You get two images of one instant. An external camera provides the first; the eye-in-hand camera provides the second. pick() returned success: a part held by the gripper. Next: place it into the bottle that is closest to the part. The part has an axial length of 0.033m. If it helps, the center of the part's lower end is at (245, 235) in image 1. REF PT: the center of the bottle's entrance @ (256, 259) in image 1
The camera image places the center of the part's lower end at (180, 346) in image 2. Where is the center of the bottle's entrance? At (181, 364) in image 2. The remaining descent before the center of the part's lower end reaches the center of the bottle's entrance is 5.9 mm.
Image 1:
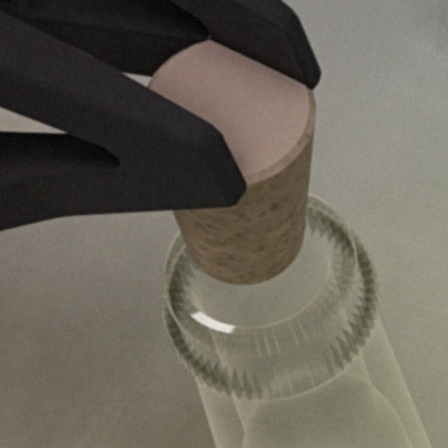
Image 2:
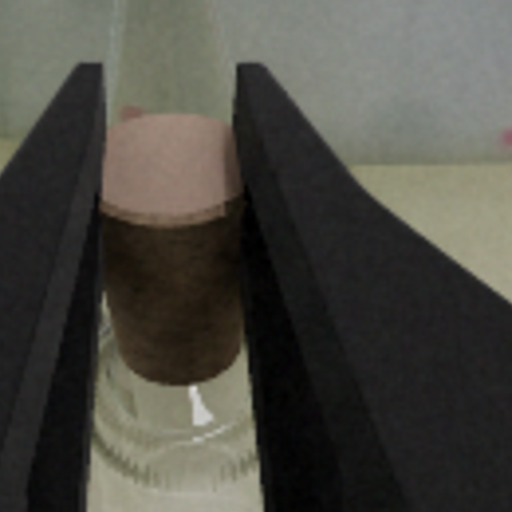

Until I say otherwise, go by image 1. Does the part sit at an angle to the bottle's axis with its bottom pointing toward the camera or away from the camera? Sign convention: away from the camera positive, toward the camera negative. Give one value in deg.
7

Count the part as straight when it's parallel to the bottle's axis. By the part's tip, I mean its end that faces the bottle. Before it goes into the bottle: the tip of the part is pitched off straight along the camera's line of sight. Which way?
Away from the lens

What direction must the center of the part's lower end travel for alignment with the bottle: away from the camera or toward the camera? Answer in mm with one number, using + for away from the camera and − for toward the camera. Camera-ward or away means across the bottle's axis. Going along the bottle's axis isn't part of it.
-0.3

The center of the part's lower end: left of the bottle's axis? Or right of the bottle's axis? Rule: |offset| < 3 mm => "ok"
ok

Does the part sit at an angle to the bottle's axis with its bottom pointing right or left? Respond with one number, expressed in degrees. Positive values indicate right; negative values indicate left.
-6

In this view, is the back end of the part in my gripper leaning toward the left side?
No

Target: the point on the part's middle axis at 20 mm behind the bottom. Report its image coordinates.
(234, 162)

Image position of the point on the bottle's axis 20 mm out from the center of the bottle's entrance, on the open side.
(227, 178)

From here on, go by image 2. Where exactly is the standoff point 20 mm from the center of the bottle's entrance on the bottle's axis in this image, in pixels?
(175, 286)

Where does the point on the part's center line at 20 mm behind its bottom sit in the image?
(174, 243)

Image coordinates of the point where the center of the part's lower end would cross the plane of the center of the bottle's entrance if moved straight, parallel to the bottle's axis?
(181, 367)

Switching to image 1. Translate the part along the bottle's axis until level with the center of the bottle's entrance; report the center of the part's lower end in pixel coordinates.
(253, 259)
